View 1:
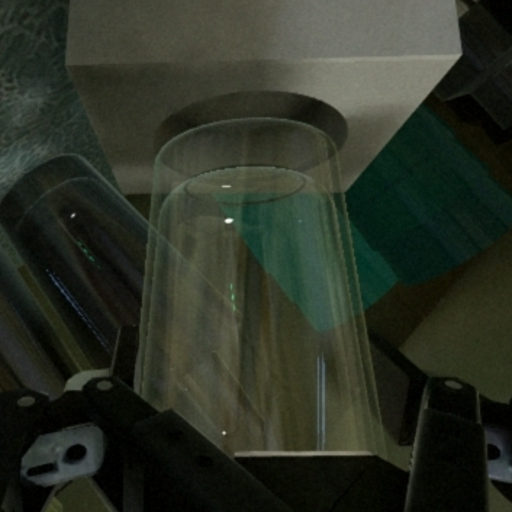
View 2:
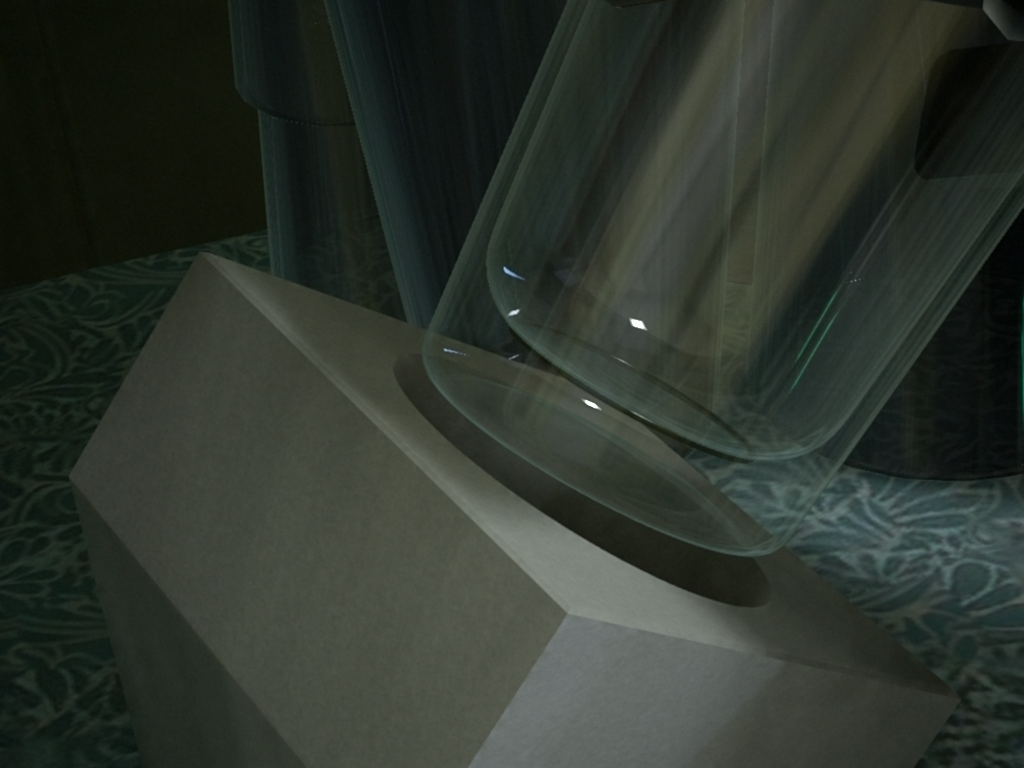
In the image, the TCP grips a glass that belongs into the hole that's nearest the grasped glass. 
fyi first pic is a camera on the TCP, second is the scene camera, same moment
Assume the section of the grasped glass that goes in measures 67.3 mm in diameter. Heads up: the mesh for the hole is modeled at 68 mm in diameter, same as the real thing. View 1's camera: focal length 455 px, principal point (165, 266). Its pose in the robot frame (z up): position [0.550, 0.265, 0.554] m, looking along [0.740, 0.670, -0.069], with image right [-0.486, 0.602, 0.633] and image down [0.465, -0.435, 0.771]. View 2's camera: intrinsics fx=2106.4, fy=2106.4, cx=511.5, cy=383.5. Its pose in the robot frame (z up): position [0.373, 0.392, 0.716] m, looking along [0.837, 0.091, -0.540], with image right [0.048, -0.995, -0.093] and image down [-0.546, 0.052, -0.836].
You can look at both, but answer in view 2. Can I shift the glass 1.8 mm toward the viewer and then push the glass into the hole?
Not yet. Swing the glass's back end 4° to the right, pivoting on its leading end. Then make that move, and slide it straight in.

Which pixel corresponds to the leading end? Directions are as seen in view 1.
(242, 154)

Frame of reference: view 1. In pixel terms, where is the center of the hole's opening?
(246, 146)

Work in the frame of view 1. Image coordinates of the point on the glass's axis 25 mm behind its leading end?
(244, 221)

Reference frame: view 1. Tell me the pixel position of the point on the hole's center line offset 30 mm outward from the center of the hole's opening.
(248, 226)

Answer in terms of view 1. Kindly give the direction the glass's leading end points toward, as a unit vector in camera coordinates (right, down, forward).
[-0.01, -0.99, 0.15]

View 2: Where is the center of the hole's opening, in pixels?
(583, 475)

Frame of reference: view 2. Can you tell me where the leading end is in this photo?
(594, 459)

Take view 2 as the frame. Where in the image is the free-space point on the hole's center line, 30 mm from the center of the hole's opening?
(688, 311)

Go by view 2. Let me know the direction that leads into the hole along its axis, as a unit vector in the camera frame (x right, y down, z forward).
[-0.52, 0.83, 0.20]

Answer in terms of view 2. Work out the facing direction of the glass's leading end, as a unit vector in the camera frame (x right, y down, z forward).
[-0.47, 0.87, 0.17]

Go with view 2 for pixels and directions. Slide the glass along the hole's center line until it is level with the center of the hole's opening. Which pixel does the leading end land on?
(585, 473)

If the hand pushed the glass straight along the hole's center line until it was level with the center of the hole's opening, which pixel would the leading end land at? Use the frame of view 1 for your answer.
(242, 147)
